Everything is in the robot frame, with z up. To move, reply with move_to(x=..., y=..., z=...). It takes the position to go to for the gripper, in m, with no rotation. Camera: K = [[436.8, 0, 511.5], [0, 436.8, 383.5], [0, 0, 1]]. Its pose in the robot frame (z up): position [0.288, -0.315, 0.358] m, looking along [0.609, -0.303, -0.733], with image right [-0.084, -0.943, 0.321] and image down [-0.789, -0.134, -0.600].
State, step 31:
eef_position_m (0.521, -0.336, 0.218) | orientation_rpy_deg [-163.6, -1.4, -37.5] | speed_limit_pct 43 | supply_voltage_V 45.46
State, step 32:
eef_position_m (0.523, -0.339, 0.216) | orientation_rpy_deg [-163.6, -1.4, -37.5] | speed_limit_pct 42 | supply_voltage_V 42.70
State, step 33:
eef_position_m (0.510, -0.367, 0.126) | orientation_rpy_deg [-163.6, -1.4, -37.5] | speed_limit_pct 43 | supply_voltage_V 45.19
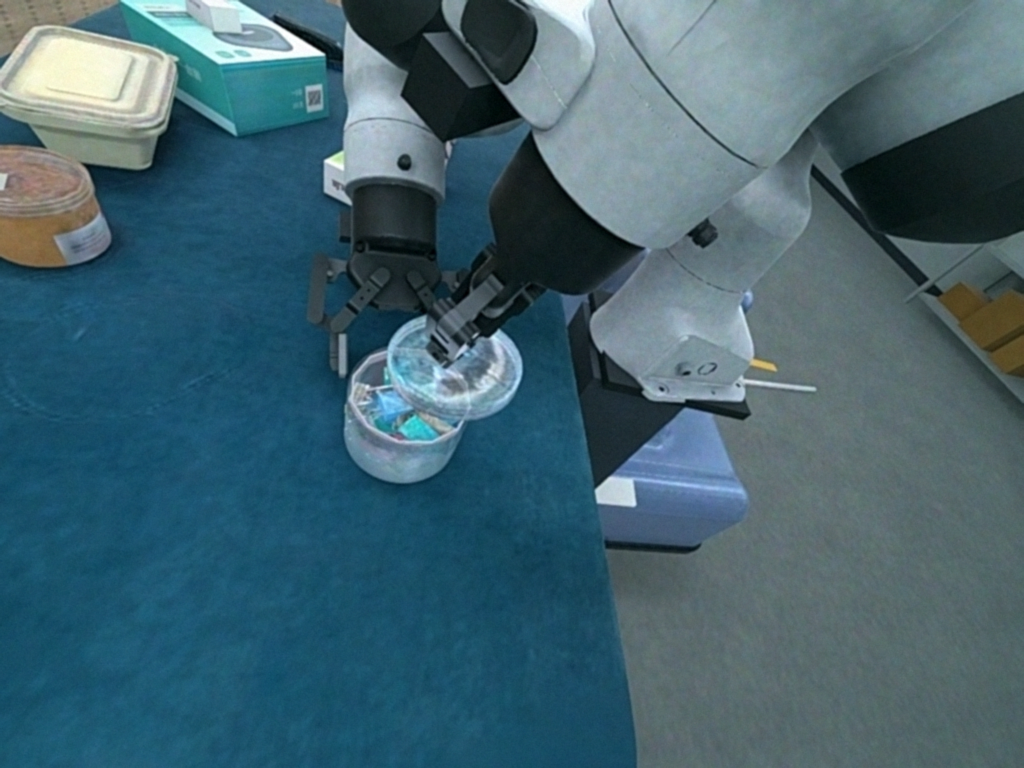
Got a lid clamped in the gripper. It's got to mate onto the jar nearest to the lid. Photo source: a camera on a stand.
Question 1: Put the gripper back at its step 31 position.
move_to(x=0.521, y=-0.336, z=0.218)
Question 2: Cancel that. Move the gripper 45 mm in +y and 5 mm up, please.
move_to(x=0.510, y=-0.322, z=0.131)
